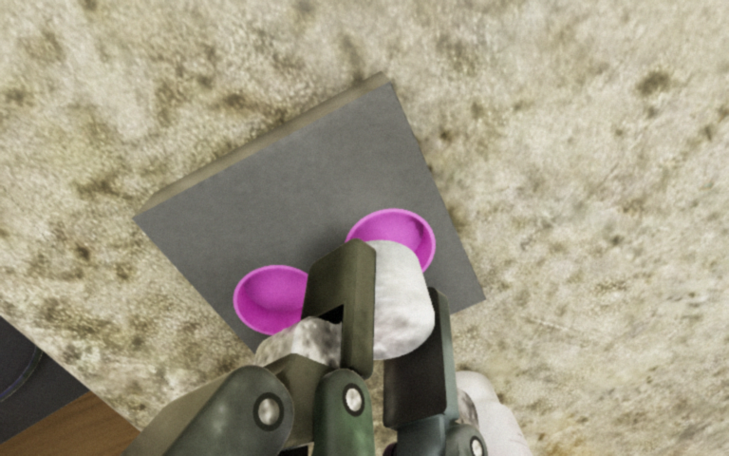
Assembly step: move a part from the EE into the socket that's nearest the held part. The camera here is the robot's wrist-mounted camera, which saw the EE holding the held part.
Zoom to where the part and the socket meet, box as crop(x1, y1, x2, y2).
crop(220, 130, 480, 390)
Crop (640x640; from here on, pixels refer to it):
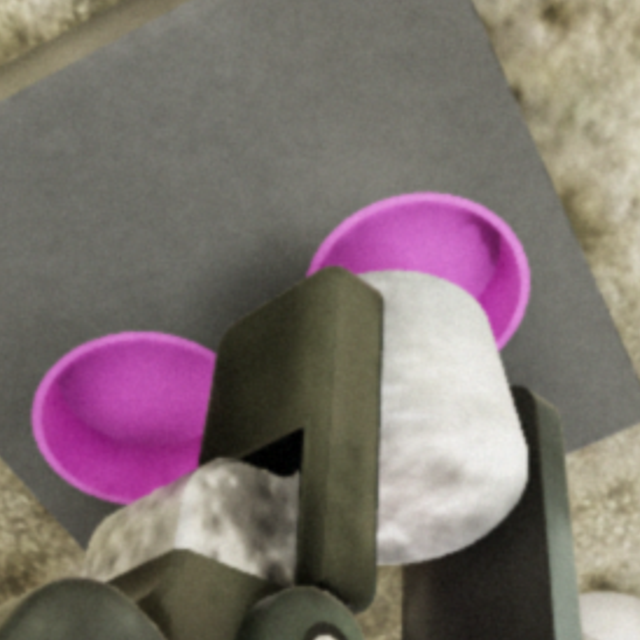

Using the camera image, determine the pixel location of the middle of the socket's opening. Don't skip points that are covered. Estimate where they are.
[417, 295]

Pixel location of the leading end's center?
[380, 355]

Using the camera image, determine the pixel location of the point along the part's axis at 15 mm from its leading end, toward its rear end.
[397, 448]

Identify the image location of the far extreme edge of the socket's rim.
[436, 377]

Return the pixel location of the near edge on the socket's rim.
[396, 204]

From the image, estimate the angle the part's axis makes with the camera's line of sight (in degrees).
46

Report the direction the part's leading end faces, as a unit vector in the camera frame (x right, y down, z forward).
[-0.11, -0.63, 0.77]

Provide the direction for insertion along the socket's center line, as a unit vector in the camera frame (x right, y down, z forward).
[-0.10, -0.48, 0.87]

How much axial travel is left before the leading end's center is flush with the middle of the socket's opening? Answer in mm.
20.0 mm

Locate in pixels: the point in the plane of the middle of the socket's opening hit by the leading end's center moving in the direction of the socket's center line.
[364, 275]

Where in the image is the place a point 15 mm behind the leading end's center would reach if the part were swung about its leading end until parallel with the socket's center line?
[396, 431]

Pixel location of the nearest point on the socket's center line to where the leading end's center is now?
[440, 376]

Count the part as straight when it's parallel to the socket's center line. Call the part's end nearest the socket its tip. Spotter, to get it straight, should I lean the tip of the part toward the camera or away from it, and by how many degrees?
Away from the camera, 11°

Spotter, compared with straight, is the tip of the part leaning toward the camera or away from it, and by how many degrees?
Toward the camera, 11°

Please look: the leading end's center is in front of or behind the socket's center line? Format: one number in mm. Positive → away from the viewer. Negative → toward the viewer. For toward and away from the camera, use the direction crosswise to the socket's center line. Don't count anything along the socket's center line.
-5.5

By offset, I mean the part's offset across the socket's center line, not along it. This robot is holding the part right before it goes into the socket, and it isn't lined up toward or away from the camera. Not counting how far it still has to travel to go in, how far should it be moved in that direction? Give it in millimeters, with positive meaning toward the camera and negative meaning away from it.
-5.5 mm

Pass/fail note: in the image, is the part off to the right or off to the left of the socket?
Off to the left
